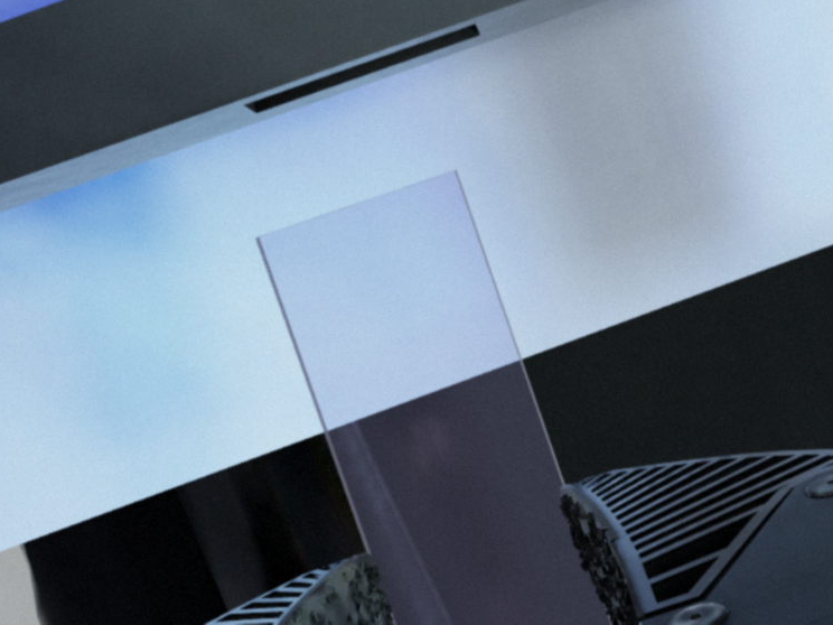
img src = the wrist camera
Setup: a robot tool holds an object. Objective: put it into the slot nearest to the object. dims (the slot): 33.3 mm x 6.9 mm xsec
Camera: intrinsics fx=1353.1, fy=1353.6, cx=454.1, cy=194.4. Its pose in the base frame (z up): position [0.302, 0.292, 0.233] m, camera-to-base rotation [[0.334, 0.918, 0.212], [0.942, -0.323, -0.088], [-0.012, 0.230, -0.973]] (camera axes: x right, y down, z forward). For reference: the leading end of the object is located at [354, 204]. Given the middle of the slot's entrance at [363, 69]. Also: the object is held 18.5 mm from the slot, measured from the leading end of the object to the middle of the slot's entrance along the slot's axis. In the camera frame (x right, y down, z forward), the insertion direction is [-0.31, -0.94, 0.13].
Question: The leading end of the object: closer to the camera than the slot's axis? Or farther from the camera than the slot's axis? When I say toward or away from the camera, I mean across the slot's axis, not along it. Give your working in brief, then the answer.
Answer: Leading end at [354, 204], slot at [363, 69]
Gap along the axis ≈ 18.5 mm
Pushed straight in, it lands at [312, 71]
Its miss has a component of 13.1 px closer to the camera
Scale that way ≈ 1.82 px/mm
Offset = 13.1 / 1.82 = 7.2 mm
Answer: closer

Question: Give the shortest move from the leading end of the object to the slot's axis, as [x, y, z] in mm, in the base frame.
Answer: [2.7, 5.4, -7.6]

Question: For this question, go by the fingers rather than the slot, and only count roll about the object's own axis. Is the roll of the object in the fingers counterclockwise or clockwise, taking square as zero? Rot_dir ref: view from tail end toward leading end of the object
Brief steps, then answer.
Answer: Across its leading end, its midline runs from [257, 237] to [455, 170]
Square in the fingers, that would run from [254, 238] to [456, 169]
So it's rolled about 6° counterclockwise
Answer: counterclockwise

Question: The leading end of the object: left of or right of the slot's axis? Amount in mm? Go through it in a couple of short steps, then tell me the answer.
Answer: Leading end at [354, 204], slot at [363, 69]
Gap along the axis ≈ 18.5 mm
Pushed straight in, it lands at [312, 71]
Its miss has a component of 48.7 px left
Scale that way ≈ 7.44 px/mm
Offset = 48.7 / 7.44 = 6.5 mm
Answer: 6.5 mm left

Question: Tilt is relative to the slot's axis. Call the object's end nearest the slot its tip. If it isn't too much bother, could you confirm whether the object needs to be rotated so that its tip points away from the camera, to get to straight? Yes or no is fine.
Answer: Yes

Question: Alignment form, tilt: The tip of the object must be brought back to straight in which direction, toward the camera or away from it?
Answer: The tip must be brought back 11° away from the camera.

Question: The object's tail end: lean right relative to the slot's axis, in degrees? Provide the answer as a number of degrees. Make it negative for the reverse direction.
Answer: 1

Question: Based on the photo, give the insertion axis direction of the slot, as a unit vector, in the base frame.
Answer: [-0.94, 0.00, -0.34]

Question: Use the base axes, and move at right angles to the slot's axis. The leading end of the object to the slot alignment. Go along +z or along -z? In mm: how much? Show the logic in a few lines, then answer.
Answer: Move right ≈ 6.5 mm, along [0.05, 0.99, -0.13]
Move farther from the camera ≈ 7.2 mm, along [0.34, -0.14, -0.93]
z: 6.5 × -0.13 + 7.2 × -0.93 = -7.5 mm
Answer: 7.5 mm -z

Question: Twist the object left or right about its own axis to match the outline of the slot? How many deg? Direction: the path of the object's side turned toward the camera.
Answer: 6° right

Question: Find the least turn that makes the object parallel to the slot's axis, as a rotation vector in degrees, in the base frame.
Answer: [0, -11, 0]

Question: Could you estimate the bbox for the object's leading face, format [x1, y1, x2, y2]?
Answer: [255, 169, 456, 238]

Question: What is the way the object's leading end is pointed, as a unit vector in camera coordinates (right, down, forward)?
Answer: [-0.33, -0.94, -0.06]

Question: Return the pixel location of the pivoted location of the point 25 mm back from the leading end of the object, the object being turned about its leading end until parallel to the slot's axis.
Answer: [413, 389]

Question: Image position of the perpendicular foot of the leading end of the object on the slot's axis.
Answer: [404, 196]
